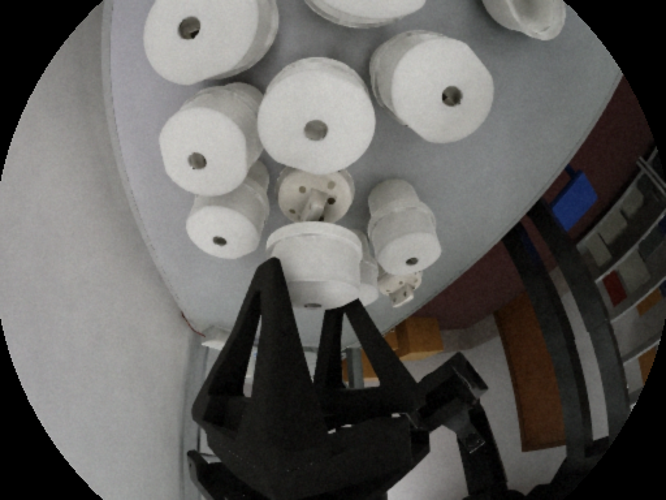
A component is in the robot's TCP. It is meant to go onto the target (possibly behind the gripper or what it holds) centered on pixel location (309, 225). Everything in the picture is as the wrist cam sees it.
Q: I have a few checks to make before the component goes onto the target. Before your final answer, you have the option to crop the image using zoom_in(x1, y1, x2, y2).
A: zoom_in(240, 200, 380, 340)
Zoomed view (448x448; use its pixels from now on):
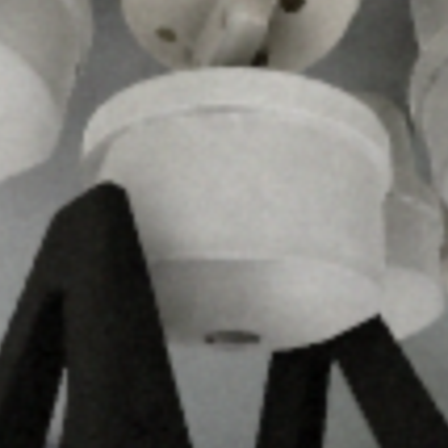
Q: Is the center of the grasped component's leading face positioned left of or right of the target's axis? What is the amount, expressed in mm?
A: 2.4 mm right
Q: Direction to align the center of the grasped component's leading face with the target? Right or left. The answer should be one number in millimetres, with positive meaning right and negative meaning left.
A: -2.4
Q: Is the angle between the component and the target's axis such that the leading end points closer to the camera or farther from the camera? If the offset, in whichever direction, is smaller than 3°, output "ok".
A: Closer
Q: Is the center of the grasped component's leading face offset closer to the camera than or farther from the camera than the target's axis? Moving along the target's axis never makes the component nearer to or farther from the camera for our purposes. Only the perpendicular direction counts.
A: Farther
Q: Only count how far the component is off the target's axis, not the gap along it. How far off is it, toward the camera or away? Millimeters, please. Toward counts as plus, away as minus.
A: -9.5 mm
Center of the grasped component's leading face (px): (236, 154)
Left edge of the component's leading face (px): (85, 150)
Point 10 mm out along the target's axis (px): (221, 125)
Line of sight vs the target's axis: 46°
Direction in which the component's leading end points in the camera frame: [-0.02, -0.88, 0.48]
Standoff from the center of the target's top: 8.1 mm
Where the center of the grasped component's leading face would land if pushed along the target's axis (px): (236, 118)
